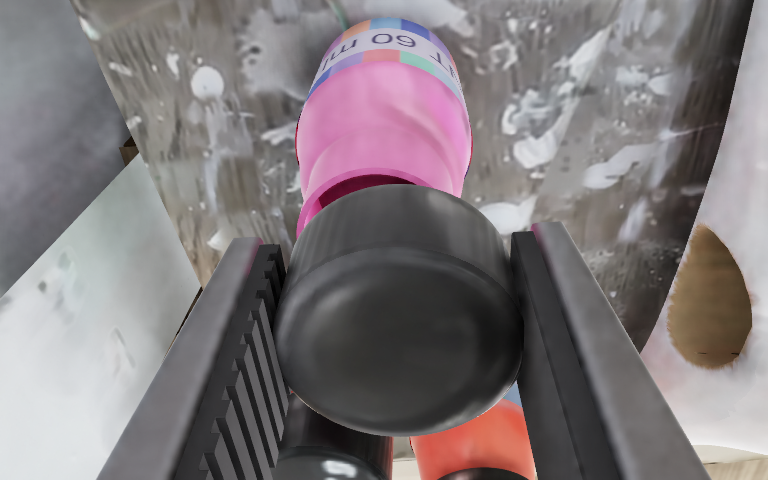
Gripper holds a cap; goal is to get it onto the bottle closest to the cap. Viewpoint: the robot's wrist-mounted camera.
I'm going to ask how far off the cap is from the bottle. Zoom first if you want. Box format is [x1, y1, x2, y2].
[170, 60, 540, 430]
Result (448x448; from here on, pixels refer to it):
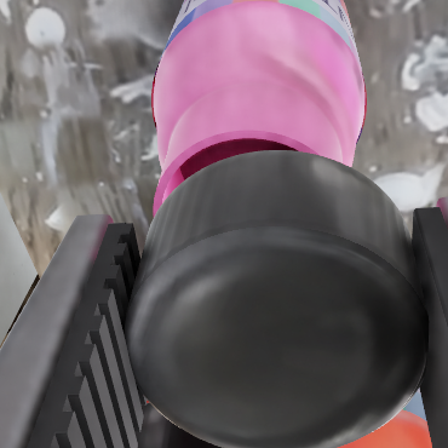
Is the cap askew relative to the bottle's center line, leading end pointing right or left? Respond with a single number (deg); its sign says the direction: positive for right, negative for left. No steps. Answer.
0
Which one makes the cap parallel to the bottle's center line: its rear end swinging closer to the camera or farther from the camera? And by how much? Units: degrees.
0 deg
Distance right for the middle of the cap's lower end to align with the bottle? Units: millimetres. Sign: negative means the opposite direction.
-4.0
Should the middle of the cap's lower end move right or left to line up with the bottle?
Left
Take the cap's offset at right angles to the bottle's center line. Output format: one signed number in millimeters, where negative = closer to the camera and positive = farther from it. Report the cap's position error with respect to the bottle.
1.5
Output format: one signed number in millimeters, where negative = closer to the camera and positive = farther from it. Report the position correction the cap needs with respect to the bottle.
-1.5
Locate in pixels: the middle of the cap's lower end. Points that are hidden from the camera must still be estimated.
(278, 267)
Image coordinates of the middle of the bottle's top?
(250, 218)
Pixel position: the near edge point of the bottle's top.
(253, 129)
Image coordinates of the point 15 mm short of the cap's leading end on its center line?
(276, 345)
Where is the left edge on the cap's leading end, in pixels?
(145, 261)
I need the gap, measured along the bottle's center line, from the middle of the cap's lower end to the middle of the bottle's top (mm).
9.3 mm
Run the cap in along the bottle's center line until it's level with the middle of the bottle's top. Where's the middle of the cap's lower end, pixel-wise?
(278, 228)
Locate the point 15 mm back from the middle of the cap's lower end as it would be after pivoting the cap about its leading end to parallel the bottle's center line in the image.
(277, 346)
